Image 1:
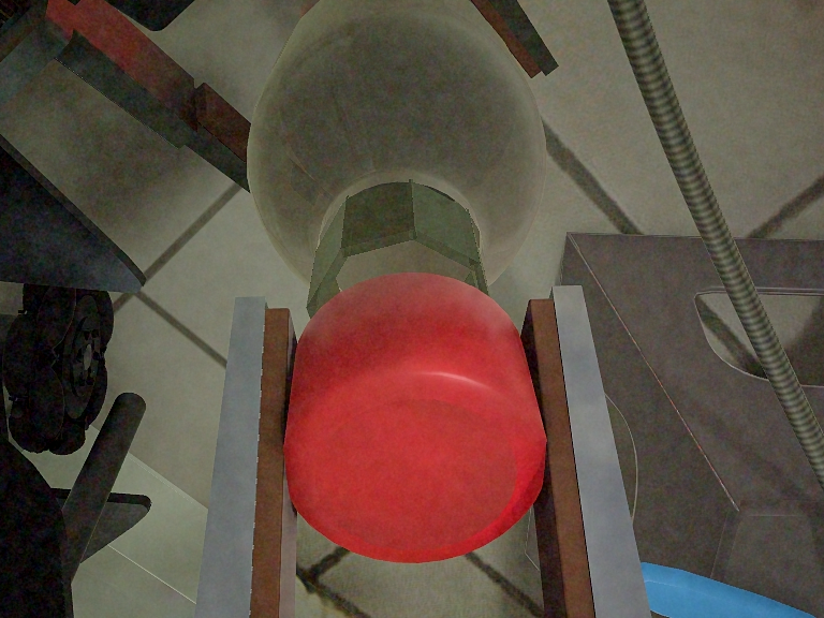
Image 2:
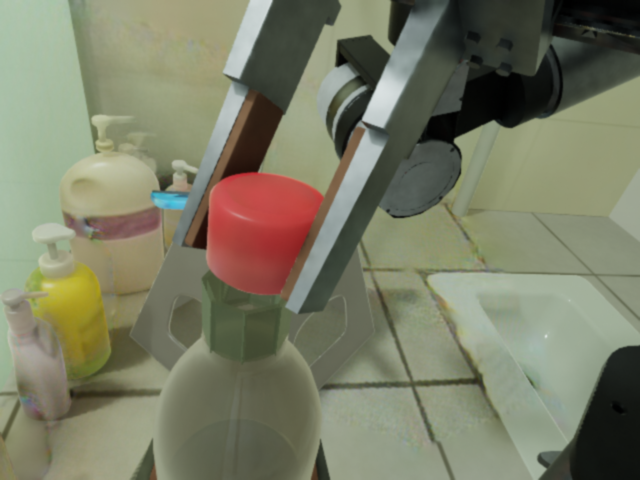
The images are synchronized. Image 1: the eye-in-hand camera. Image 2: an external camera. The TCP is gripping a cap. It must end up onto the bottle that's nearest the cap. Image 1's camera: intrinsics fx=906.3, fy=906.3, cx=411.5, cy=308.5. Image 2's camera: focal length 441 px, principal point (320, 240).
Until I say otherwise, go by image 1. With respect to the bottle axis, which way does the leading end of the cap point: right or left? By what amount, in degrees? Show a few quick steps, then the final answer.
Leading end at (409, 364)
20 mm back along its center line: (415, 462)
If it were straight, that would be at (411, 453)
The difference has a component of 3.6 px right
At about 8.44 px/mm, that's 3.6 / 8.44 = 0.4 mm
Its back end leans asin(0.4 / 20) = 1° that way, so its leading end points left
Answer: Left, 1°

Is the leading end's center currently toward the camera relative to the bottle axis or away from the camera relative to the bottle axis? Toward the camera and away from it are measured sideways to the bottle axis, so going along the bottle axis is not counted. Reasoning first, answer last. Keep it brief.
Image 1: leading end at (409, 364), bottle at (402, 318)
Image 2: leading end at (262, 264), bottle at (249, 281)
Let g be the gap along the axis, d the offset away from image 1's camera, and s the offset to the right in image 1
s ≈ 0.8 mm
In image 1 it looks 6.4 mm out along the axis: 0.48 g + 0.88 d - 0.01 s = 6.4
In image 2 it looks 4.9 mm out along the axis: 0.76 g + 0.51 d + 0.4 s = 4.9
Solving: g = 1.8 mm, d = 6.3 mm
Answer: Away

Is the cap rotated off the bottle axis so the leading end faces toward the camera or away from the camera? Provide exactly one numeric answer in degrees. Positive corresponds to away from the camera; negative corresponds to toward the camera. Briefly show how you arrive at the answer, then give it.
Leading end at (409, 364)
20 mm back along its center line: (415, 462)
If it were straight, that would be at (411, 453)
The difference has a component of 9.3 px away from the camera
At about 6.8 px/mm, that's 9.3 / 6.8 = 1.4 mm
Its back end leans asin(1.4 / 20) = 4° that way, so its leading end points toward the camera
Answer: -4
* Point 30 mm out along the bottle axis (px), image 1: (404, 452)
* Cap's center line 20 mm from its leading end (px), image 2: (270, 203)
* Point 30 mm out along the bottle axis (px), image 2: (257, 186)
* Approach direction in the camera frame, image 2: [-0.15, 0.81, 0.56]
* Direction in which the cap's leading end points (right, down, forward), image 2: [-0.17, 0.85, 0.50]
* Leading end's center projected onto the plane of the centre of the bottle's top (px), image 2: (261, 269)
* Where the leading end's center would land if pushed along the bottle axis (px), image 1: (409, 357)

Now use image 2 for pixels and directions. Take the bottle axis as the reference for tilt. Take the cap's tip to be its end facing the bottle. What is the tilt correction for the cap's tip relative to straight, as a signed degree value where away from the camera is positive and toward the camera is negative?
+4°

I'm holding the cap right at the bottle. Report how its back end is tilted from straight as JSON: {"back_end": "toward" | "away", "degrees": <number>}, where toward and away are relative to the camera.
{"back_end": "away", "degrees": 4}

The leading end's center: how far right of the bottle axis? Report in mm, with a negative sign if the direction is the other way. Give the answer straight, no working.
3.2
